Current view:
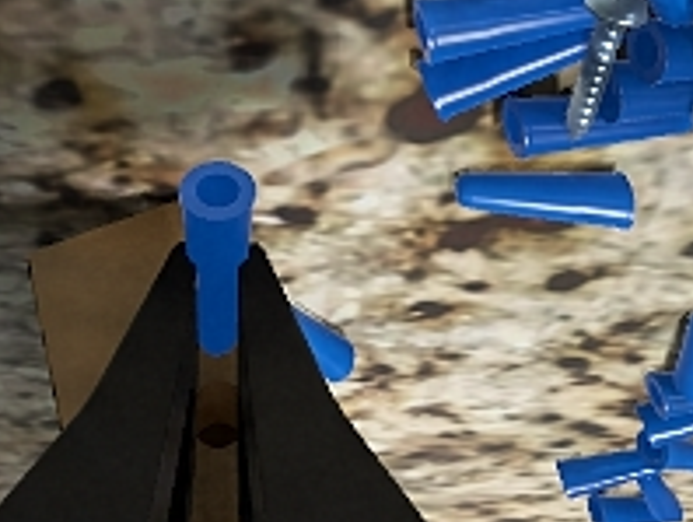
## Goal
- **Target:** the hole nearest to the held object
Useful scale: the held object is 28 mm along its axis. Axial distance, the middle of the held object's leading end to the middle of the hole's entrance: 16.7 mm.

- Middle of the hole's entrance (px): [219, 413]
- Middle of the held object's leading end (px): [217, 341]
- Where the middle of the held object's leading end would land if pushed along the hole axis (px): [217, 390]
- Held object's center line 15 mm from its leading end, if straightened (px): [217, 288]
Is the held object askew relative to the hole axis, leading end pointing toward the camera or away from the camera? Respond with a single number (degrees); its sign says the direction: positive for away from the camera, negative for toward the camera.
-12.2
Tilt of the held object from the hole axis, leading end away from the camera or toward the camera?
Toward
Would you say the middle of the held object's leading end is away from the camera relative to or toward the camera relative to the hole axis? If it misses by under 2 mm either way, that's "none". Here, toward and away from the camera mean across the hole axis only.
Away
